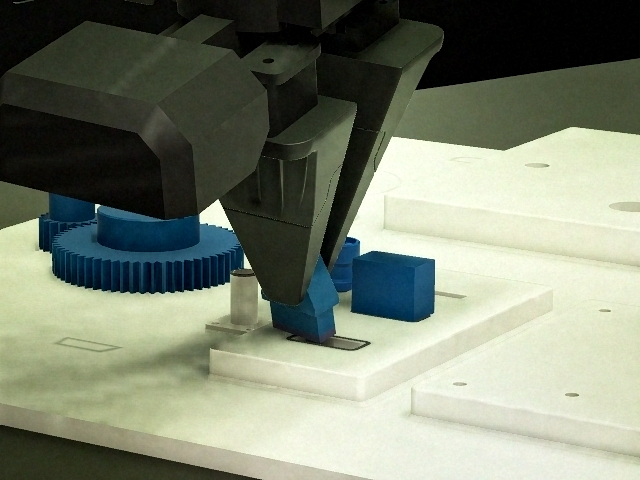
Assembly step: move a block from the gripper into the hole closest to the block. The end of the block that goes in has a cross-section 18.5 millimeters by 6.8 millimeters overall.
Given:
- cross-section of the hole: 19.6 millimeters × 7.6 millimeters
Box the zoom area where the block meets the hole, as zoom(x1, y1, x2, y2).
zoom(230, 250, 430, 450)
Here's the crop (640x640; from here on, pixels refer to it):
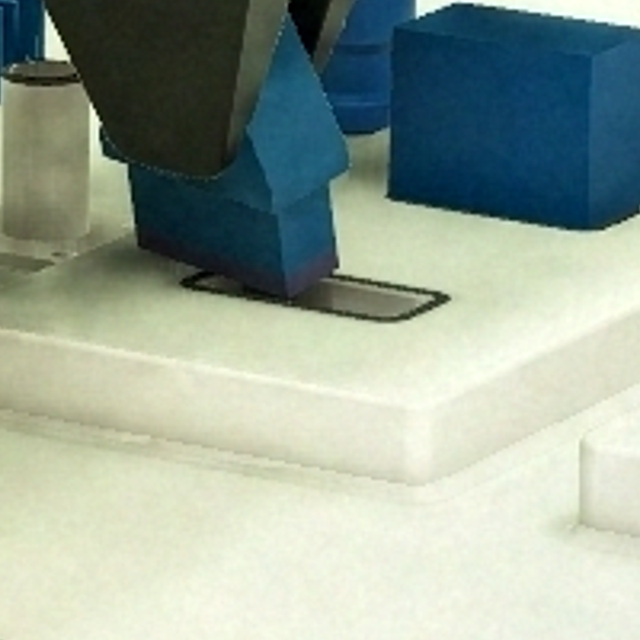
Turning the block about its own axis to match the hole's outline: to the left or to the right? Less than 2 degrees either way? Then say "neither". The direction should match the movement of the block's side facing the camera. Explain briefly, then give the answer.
Across its lower end, its midline runs from (212, 273) to (264, 241)
Matched to the hole, that would run from (218, 275) to (257, 240)
So it's rolled about 12° to the left
So: Right
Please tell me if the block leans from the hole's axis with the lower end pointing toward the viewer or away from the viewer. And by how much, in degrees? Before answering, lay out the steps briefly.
If it were straight, the block would be seen about 75° from end-on
It's seen about 62° from end-on
Its top leans 75 - 62 = 13° toward the viewer, so its lower end points away from the viewer
So: Away, 13 degrees
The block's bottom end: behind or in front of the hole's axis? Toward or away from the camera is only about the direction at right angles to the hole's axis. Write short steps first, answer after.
Lower end at (238, 257), hole at (314, 290)
Gap along the axis ≈ 1.6 mm
Pushed straight in, it lands at (238, 275)
Its miss has a component of 14.4 px away from the viewer
Scale that way ≈ 3.06 px/mm
Offset = 14.4 / 3.06 = 4.7 mm
So: Behind
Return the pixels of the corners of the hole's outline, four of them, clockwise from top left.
(197, 283), (243, 264), (432, 297), (388, 316)
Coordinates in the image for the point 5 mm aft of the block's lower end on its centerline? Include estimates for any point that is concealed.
(231, 207)
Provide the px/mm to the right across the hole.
11.4
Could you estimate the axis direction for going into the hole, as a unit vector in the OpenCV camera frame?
[-0.01, 0.97, 0.23]
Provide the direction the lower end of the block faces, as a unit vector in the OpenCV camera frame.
[0.11, 0.89, 0.44]
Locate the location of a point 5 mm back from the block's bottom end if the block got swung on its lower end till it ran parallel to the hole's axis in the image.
(238, 203)
